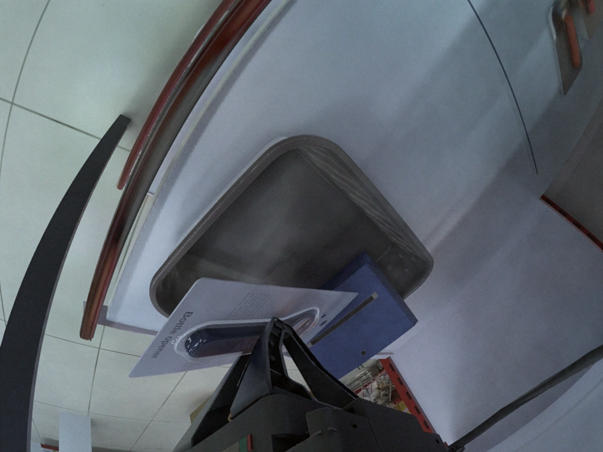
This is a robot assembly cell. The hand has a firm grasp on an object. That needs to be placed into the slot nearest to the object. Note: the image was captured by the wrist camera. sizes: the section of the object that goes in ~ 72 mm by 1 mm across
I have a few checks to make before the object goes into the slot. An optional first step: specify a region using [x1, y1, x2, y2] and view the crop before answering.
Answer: [130, 140, 440, 450]
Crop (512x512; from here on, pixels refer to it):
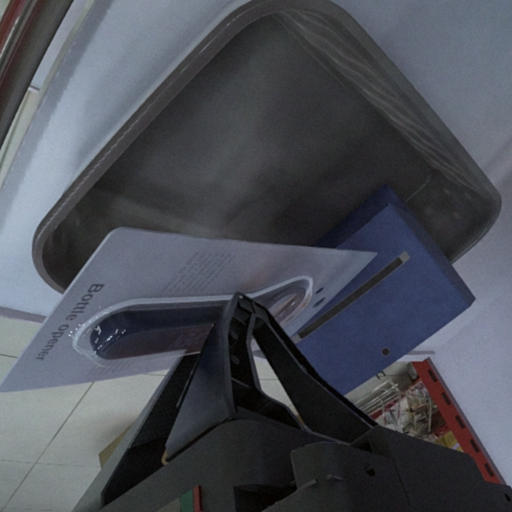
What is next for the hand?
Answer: Tilt the object's tail end 4 degrees toward the camera, pivoting on its leading end. Roll it 5 degrees clockwise, as seen from its tail end. Shift the object 2 mm down in the image. Then slide it straight in.
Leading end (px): (328, 300)
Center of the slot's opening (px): (348, 300)
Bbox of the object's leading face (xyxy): [283, 252, 377, 343]
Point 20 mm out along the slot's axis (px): (337, 302)
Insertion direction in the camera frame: [0.43, 0.24, 0.87]
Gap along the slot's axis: 32 mm
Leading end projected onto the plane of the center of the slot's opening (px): (347, 297)
